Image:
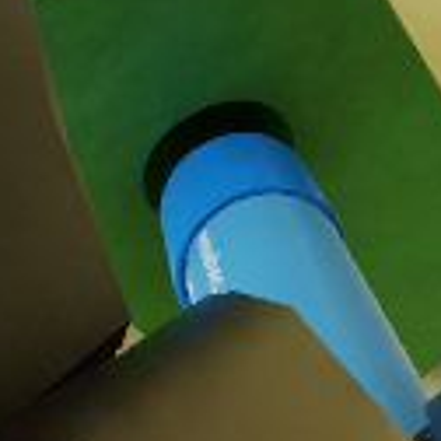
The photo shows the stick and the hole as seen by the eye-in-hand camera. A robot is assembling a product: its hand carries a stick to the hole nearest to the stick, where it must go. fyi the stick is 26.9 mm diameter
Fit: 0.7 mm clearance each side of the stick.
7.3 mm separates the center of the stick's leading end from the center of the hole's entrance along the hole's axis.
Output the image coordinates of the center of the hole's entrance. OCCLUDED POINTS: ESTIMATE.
(220, 164)
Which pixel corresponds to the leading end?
(236, 202)
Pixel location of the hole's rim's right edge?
(291, 128)
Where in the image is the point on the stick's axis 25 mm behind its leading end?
(267, 281)
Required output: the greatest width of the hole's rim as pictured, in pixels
162 px
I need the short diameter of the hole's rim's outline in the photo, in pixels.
110 px
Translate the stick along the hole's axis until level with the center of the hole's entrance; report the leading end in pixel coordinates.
(223, 174)
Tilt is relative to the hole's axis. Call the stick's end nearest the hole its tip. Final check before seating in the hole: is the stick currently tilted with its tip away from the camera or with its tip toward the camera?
It is tilted with its tip 18.4° away from the camera.
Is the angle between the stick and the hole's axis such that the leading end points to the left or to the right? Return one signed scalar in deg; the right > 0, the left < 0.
2.0
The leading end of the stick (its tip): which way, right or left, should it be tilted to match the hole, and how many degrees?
Left, 2.0°
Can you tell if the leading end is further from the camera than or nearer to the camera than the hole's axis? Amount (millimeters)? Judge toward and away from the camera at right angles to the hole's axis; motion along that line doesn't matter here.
further, 2.5 mm
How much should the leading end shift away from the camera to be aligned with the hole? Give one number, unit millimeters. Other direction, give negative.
-2.5
